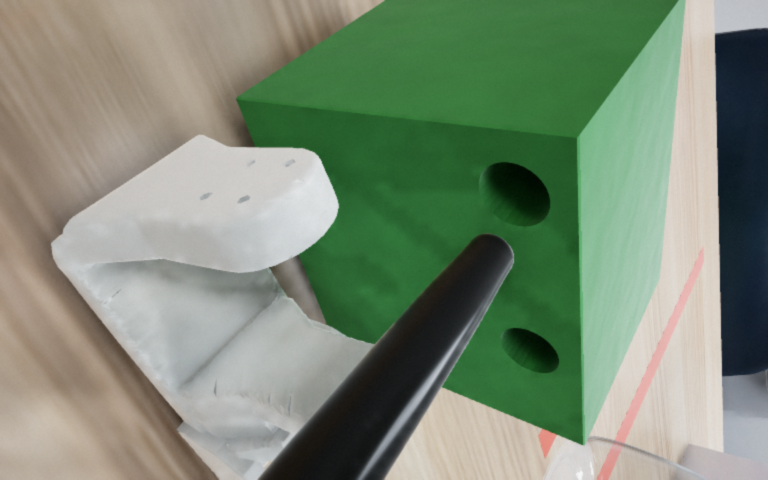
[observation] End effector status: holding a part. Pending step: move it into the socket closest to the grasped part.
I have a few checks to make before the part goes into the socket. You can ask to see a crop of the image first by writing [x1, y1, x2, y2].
[360, 80, 690, 410]
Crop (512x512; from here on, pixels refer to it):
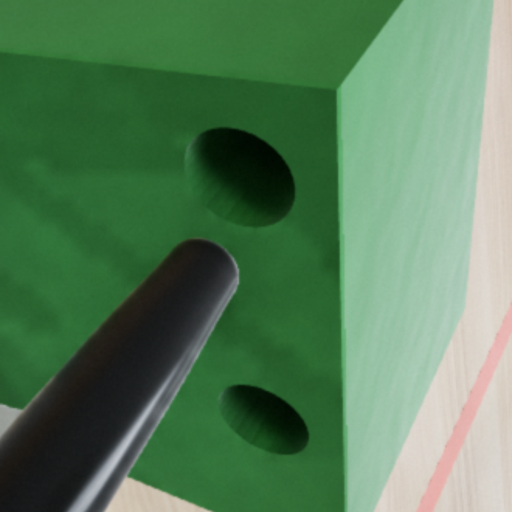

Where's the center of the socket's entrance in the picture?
(237, 179)

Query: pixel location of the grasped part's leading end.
(213, 257)

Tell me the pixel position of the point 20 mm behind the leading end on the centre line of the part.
(107, 399)

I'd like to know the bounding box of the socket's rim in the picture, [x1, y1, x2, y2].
[184, 127, 295, 227]

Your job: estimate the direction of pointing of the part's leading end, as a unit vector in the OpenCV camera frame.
[0.56, -0.60, 0.56]

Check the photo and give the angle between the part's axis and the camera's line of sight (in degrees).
49°

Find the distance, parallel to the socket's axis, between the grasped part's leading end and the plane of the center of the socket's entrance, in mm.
15 mm

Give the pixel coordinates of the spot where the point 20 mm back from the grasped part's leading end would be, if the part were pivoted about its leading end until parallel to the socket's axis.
(108, 399)

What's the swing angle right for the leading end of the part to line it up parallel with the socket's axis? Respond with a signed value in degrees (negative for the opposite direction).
0

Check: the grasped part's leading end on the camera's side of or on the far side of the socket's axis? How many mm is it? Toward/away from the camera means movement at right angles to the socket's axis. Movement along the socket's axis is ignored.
Camera's side, 4 mm

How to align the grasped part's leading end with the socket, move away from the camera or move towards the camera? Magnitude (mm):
Away, 4 mm

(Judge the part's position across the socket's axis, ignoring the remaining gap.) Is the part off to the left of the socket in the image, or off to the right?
It's off to the right.

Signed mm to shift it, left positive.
3 mm
